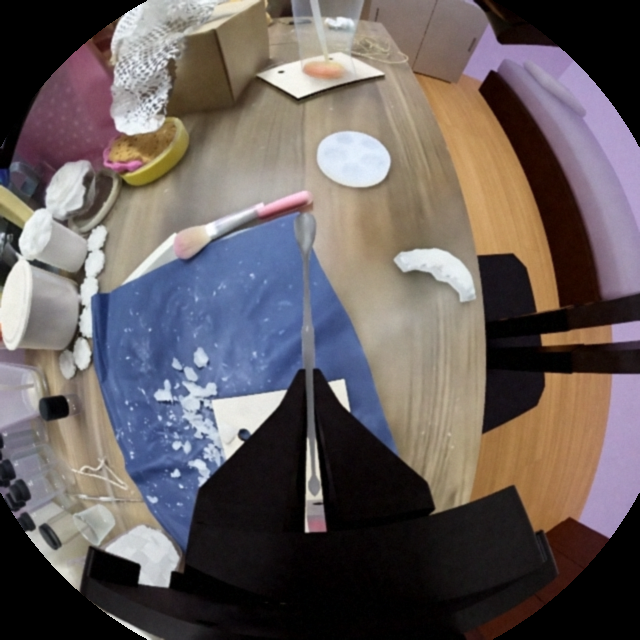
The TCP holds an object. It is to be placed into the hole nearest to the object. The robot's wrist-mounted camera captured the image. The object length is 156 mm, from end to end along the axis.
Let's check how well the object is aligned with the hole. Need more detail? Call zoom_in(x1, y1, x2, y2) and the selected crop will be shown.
zoom_in(270, 440, 370, 540)
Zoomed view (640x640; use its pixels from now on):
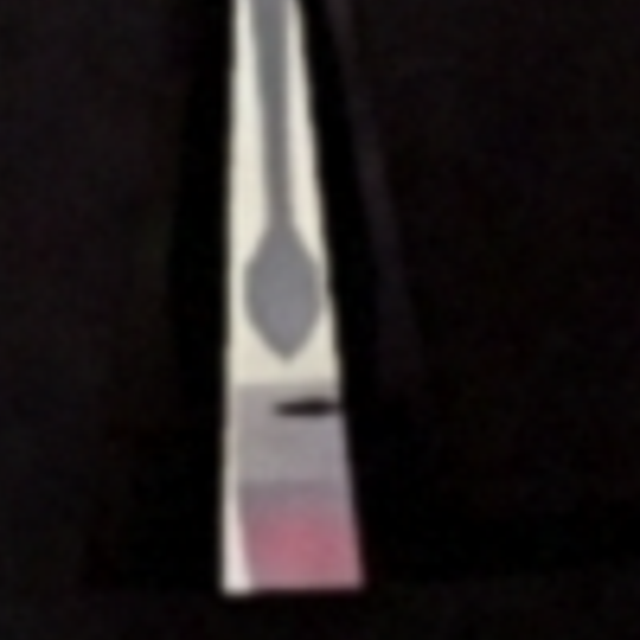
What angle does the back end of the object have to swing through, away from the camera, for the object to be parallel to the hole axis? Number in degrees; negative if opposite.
-4
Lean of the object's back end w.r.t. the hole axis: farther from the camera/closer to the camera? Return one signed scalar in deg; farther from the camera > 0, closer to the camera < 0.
4
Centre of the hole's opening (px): [311, 407]
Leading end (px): [287, 363]
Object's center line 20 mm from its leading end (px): [280, 228]
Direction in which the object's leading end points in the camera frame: [0.02, 0.99, 0.17]
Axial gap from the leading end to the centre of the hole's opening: 9.6 mm
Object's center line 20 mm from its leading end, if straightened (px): [277, 240]
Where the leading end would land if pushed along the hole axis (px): [291, 414]
